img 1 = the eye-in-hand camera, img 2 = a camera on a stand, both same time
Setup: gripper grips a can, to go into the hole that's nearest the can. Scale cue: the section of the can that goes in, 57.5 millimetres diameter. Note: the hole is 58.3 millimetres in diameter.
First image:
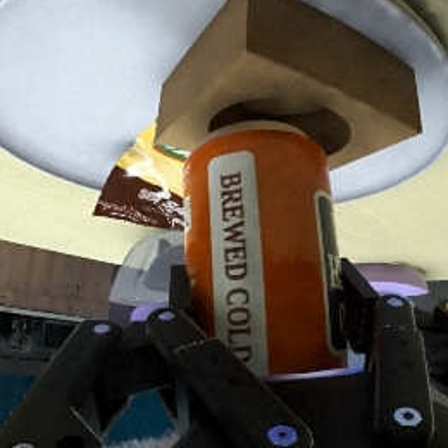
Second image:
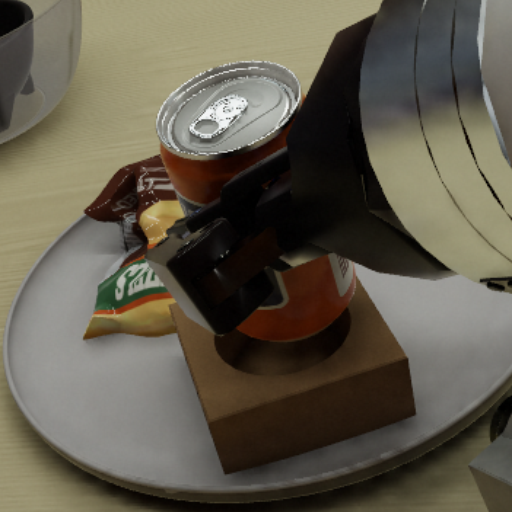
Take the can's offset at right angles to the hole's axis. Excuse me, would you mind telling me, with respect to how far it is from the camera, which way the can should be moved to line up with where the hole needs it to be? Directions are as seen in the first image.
Nearer the camera
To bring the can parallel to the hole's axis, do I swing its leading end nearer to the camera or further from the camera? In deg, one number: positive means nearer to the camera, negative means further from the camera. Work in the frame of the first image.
2.7
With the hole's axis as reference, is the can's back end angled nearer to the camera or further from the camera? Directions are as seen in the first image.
nearer
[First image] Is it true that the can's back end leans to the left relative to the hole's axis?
no
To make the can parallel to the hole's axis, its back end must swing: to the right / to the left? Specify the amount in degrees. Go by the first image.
7.6° left
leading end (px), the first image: (253, 148)
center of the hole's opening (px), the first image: (279, 134)
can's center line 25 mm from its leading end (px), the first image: (258, 206)
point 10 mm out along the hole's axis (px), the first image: (279, 157)
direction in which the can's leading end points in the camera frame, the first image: [-0.03, -0.97, 0.24]
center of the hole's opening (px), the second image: (281, 327)
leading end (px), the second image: (292, 301)
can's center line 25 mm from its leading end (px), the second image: (278, 260)
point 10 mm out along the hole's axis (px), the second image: (277, 309)
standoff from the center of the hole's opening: 6.2 mm
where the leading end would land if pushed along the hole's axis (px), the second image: (294, 312)
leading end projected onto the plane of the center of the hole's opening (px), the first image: (253, 135)
